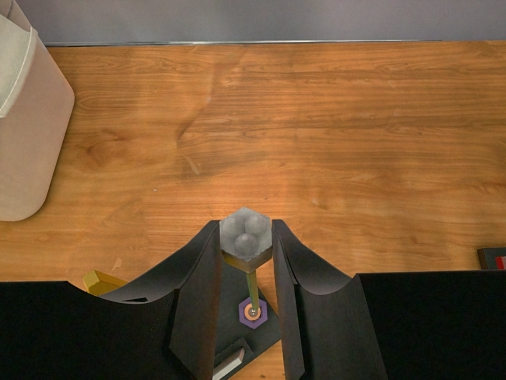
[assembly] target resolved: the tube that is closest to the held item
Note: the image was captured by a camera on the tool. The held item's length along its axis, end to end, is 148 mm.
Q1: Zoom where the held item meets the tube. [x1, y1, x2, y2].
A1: [220, 270, 320, 370]
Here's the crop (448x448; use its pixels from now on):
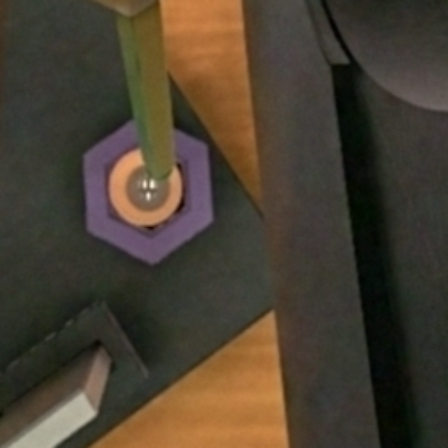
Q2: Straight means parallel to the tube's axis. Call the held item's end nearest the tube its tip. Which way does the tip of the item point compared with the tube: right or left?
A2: Right
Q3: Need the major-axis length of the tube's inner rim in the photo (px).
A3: 64 px
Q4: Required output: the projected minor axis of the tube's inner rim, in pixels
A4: 60 px
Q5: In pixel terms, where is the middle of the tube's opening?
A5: (145, 186)
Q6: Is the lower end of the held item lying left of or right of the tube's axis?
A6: Right
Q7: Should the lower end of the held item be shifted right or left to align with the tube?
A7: Left
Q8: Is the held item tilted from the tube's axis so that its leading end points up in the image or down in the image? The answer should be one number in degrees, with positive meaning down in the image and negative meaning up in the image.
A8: 10
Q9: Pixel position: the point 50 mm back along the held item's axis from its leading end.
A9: (149, 95)
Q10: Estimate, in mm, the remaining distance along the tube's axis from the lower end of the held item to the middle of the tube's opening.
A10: Hard to tell from nearly end-on: roughly 15 to 45 mm. A look from the side would settle it.
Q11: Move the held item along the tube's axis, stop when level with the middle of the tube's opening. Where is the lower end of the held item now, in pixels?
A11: (159, 171)
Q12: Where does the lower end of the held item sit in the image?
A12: (159, 169)
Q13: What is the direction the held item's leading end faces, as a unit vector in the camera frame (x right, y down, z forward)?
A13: [0.03, 0.49, 0.87]
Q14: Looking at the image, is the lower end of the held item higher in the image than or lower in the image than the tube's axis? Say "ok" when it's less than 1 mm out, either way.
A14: Higher
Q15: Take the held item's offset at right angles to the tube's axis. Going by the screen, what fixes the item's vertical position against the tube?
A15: Bring it lower
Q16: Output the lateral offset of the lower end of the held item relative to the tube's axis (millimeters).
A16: 3.6 mm
